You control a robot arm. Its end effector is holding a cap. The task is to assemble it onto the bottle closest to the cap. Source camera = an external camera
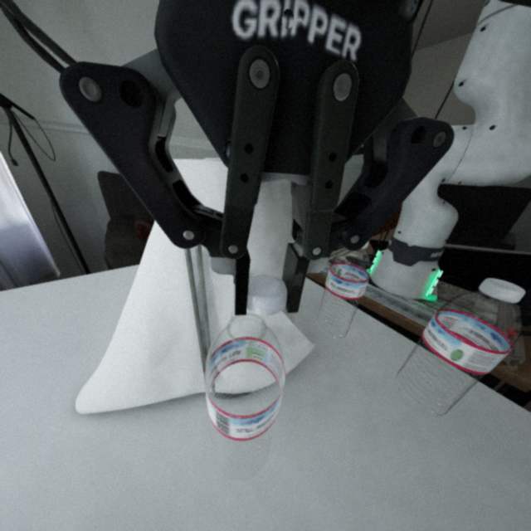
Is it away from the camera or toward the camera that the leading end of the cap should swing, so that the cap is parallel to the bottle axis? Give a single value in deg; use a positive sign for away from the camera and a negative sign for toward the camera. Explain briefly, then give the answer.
If it were straight, the cap would be seen about 52° from end-on
It's seen about 51° from end-on
Its top leans 52 - 51 = 1° toward the camera, so its leading end points away from the camera
Answer: -1
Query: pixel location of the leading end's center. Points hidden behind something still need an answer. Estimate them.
(264, 300)
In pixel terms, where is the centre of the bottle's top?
(247, 315)
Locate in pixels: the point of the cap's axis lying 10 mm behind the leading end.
(265, 287)
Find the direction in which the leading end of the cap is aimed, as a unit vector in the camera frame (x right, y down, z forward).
[-0.07, 0.88, 0.48]
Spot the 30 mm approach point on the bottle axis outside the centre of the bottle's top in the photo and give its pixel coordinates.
(248, 276)
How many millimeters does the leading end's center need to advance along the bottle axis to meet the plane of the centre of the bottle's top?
11.8 mm
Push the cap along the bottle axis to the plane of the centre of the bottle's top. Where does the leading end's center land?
(263, 314)
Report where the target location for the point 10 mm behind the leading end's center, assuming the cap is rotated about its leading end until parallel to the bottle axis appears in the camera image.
(265, 287)
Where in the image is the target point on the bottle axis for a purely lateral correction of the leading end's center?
(248, 301)
